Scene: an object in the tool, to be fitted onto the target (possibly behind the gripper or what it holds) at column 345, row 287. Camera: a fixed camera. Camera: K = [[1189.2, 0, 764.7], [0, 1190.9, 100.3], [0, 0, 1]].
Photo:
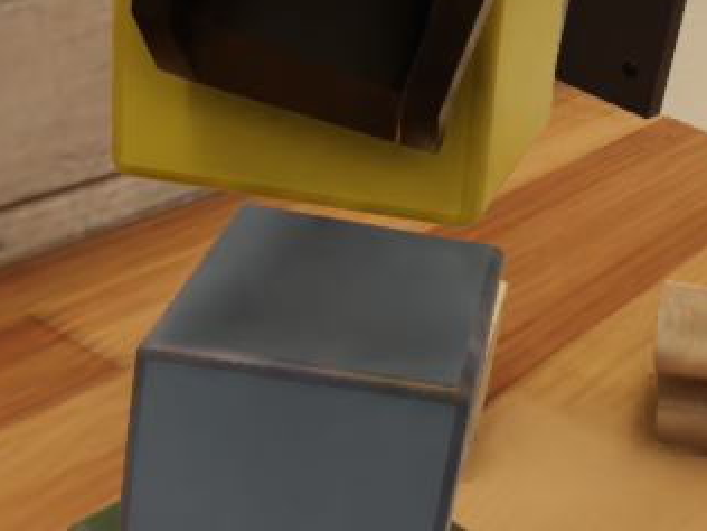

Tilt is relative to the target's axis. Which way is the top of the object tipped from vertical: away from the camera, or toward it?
away

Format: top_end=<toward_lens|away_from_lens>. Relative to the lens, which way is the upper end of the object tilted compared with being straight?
top_end=away_from_lens

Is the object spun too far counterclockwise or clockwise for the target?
Clockwise

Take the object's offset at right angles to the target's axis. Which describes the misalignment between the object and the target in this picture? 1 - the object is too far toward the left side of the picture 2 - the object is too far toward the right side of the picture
1

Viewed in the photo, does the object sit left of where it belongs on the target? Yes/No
Yes

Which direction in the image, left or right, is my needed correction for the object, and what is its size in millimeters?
Right, 1 mm

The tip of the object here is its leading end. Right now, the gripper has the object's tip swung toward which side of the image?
Right

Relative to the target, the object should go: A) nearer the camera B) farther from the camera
B

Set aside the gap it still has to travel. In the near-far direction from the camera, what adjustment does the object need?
Move it farther from the camera.
